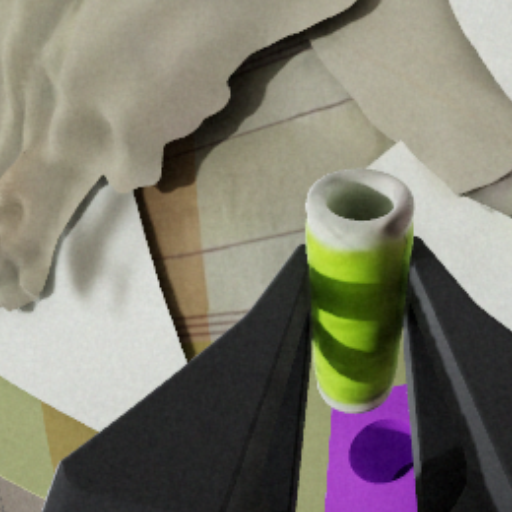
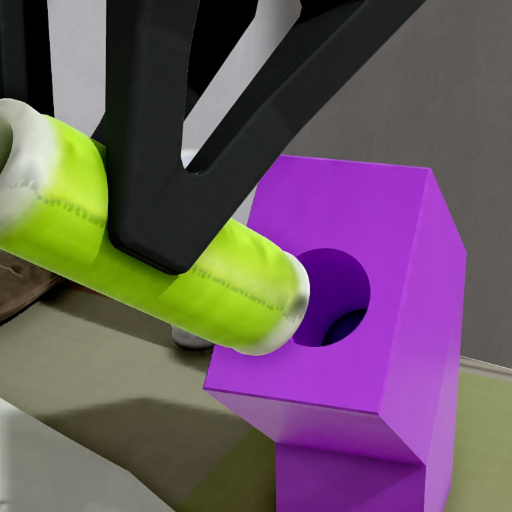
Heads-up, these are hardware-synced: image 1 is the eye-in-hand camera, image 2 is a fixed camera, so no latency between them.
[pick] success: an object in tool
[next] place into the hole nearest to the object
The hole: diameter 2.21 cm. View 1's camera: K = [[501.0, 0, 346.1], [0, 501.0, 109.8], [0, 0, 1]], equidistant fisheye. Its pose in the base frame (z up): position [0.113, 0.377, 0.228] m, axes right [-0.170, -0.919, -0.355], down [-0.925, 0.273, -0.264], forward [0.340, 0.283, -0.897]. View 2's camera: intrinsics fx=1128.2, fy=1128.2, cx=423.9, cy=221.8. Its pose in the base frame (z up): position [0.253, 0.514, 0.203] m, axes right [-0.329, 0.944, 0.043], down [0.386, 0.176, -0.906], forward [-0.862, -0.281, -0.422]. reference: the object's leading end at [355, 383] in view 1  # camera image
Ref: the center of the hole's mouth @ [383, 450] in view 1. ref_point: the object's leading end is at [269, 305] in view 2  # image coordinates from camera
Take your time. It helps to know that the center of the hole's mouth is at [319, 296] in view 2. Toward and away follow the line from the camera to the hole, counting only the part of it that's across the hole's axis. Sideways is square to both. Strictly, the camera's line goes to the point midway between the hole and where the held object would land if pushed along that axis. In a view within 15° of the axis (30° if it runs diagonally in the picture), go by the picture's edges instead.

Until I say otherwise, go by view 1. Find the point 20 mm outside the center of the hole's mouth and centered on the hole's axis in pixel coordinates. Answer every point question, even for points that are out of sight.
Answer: [359, 424]
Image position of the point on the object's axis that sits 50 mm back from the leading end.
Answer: [359, 254]
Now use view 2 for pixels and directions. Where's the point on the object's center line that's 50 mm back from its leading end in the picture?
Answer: [60, 199]
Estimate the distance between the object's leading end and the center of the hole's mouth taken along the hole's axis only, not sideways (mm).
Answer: 24.6 mm
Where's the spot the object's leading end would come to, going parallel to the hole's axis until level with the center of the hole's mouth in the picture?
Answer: [307, 344]
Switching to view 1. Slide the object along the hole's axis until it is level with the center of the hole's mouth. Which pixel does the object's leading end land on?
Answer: [384, 420]
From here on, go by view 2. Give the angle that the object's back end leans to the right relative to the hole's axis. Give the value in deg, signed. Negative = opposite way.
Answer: -22.2
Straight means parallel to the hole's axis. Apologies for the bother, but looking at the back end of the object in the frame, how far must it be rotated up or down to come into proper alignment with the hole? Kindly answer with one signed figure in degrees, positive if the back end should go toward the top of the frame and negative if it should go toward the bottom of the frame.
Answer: -2.8°
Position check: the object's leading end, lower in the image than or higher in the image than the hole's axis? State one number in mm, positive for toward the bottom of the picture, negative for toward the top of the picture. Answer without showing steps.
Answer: 10.4
